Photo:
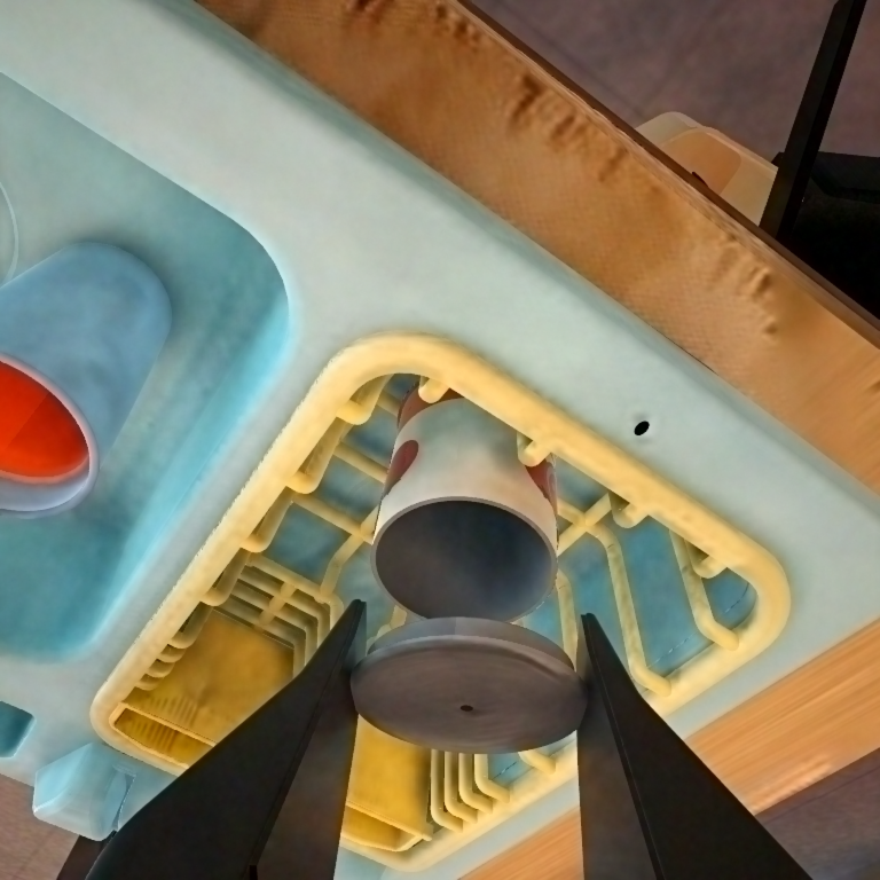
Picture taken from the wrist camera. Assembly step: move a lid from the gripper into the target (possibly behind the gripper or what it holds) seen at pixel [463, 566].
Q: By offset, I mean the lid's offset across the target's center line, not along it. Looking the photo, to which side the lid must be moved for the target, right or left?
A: Left
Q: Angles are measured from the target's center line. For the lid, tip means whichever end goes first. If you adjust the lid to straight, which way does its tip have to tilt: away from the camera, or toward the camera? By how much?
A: Away from the camera, 10.3 degrees
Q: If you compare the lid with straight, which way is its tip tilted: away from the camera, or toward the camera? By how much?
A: Toward the camera, 10.3 degrees
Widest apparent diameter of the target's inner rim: 178 px
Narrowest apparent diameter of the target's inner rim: 126 px
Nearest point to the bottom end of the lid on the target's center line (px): (452, 691)
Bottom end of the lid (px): (469, 671)
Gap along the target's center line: 35.4 mm
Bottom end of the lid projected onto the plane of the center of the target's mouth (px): (477, 546)
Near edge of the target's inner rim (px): (467, 498)
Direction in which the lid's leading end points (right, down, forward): [0.08, -0.73, 0.68]
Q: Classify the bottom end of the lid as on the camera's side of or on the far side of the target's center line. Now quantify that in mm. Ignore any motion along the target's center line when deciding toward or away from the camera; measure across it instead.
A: 6.8 mm to the camera's side
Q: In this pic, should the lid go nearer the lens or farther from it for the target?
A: Farther
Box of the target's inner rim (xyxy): [375, 498, 552, 625]
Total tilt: 10.4°
